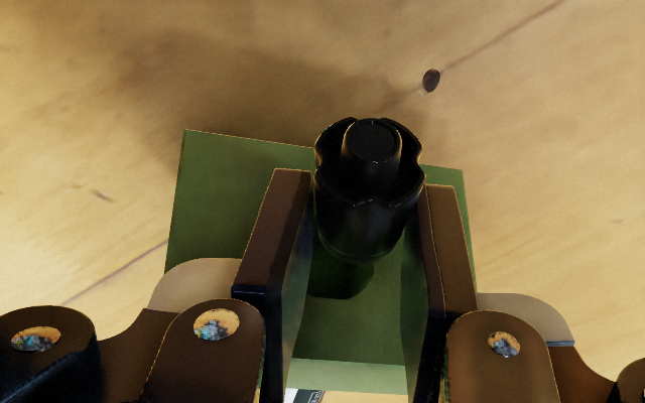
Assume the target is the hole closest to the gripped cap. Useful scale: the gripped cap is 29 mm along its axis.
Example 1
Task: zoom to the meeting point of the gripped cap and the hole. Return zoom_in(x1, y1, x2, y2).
zoom_in(220, 50, 510, 340)
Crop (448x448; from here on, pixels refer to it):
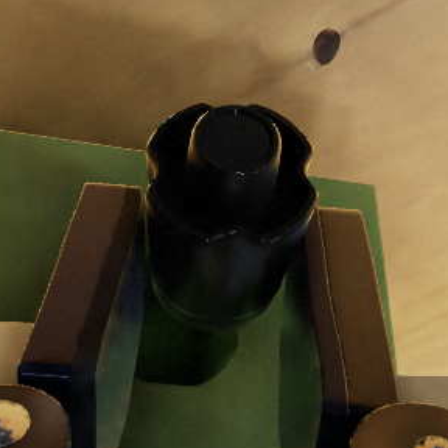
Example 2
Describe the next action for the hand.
Swing the gripped cap's tail end 13 deg right and 3 deg down in the image, pivoting on its leading end. Shift the gripped cap 2.1 mm left. Then push it straight in.
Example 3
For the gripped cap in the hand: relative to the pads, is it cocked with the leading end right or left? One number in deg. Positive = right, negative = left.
-1
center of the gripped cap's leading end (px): (213, 276)
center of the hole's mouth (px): (169, 315)
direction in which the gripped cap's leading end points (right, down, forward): [-0.03, 0.52, 0.85]
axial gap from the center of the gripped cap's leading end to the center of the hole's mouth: 13.6 mm
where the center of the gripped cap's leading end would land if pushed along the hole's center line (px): (184, 318)
